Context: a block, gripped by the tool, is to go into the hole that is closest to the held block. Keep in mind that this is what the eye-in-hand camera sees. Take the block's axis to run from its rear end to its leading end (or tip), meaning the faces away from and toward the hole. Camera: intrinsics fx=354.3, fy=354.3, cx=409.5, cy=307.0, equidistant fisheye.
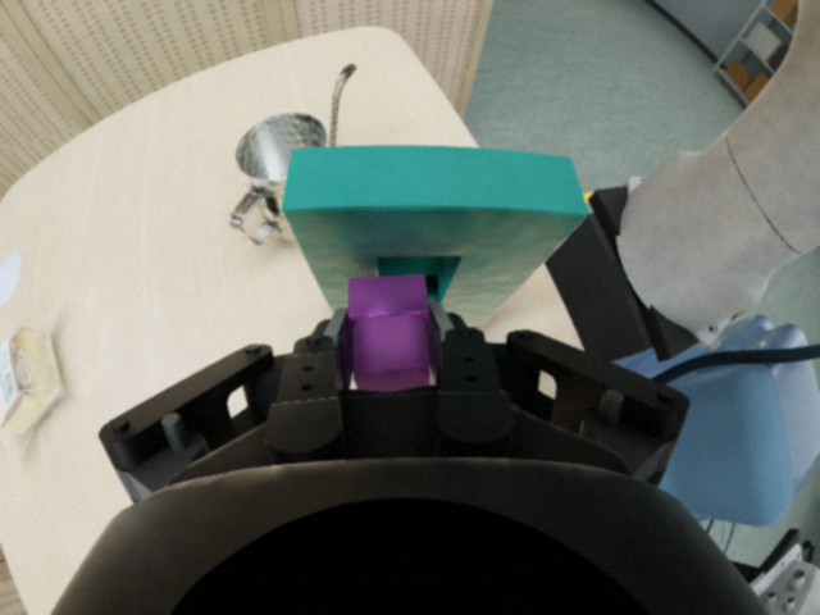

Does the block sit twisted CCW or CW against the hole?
It sits twisted 2° CCW.
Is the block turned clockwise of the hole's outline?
No.
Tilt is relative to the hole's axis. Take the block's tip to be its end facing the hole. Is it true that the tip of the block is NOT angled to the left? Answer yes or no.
no
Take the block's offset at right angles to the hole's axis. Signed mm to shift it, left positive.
-12.1 mm
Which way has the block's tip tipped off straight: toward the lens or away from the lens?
Away from the lens, by 14°.
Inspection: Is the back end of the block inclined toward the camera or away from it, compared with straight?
The back end is inclined 14° toward the camera.
